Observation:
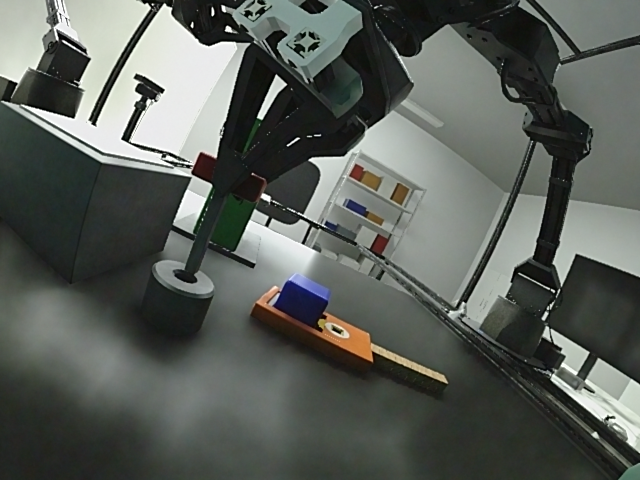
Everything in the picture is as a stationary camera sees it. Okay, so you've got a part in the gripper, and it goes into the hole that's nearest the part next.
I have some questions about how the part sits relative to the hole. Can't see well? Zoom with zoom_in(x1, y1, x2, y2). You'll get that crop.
zoom_in(140, 200, 240, 300)
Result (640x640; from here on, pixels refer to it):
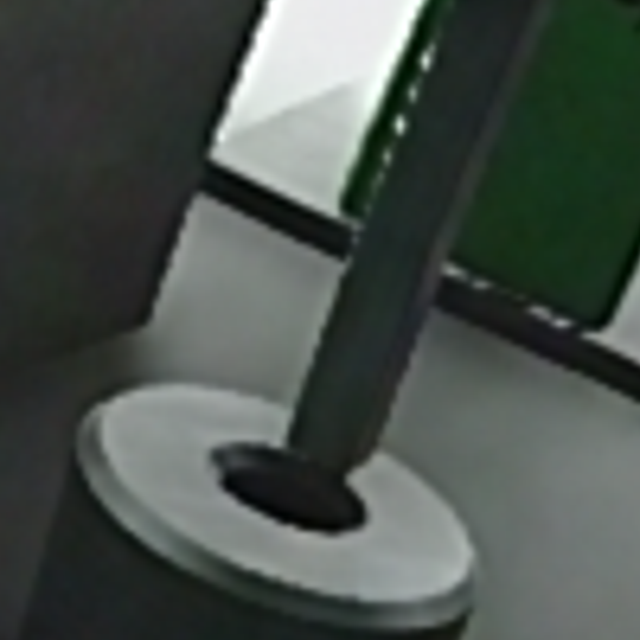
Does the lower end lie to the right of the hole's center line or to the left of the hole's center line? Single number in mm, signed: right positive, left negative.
2.6
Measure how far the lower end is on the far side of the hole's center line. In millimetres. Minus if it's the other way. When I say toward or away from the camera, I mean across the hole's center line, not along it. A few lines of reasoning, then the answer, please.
Lower end at (326, 455), hole at (287, 487)
Gap along the axis ≈ 1.7 mm
Pushed straight in, it lands at (321, 469)
Its miss has a component of 29.0 px to the far side
Scale that way ≈ 3.91 px/mm
Offset = 29.0 / 3.91 = 7.4 mm
Final answer: 7.4
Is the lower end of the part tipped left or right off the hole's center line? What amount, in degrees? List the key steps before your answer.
Lower end at (326, 455)
30 mm back along its center line: (425, 191)
If it were straight, that would be at (431, 193)
The difference has a component of 6.7 px left
At about 9.93 px/mm, that's 6.7 / 9.93 = 0.7 mm
Its back end leans asin(0.7 / 30) = 1° that way, so its lower end points right
Final answer: Right, 1 degree
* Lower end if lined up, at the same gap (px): (293, 472)
